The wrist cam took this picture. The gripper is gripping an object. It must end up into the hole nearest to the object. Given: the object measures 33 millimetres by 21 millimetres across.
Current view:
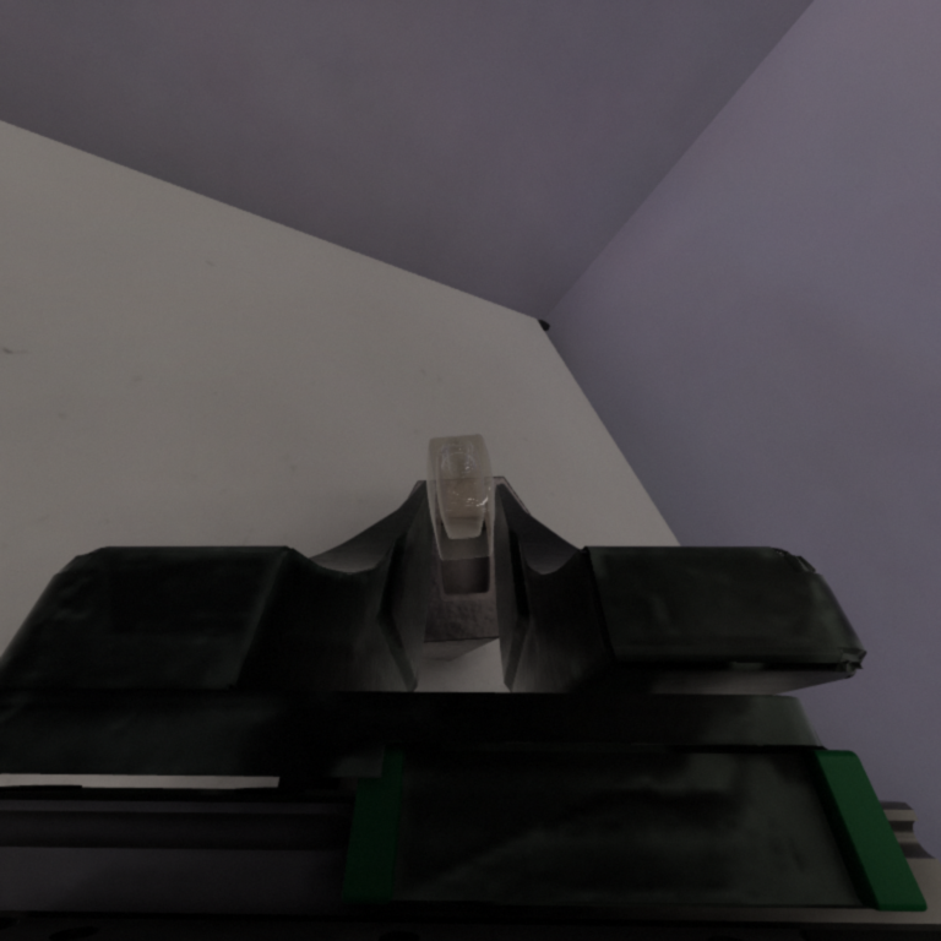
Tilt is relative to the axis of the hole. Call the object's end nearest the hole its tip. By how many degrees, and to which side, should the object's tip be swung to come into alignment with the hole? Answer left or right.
2 degrees, left

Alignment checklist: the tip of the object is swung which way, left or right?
right

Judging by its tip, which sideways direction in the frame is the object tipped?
Right

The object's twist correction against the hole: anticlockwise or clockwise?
The twist correction is clockwise.

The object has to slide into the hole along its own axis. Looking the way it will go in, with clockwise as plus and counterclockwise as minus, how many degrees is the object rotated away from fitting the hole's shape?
-2°

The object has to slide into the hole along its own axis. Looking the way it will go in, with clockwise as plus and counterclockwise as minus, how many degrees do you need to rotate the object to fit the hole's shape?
+2°

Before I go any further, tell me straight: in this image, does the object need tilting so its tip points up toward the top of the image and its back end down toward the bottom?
Yes

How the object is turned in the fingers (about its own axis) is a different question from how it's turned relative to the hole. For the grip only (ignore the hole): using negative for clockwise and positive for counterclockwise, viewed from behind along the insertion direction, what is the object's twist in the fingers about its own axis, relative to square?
6°

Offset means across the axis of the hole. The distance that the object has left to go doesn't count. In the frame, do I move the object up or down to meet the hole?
down
